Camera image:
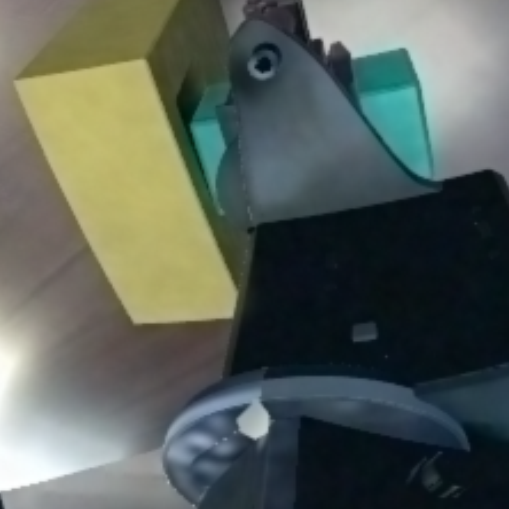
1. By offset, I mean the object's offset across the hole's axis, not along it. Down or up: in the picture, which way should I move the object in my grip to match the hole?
up

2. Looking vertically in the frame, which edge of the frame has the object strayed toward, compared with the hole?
The bottom edge

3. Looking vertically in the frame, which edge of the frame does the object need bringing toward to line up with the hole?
The top edge
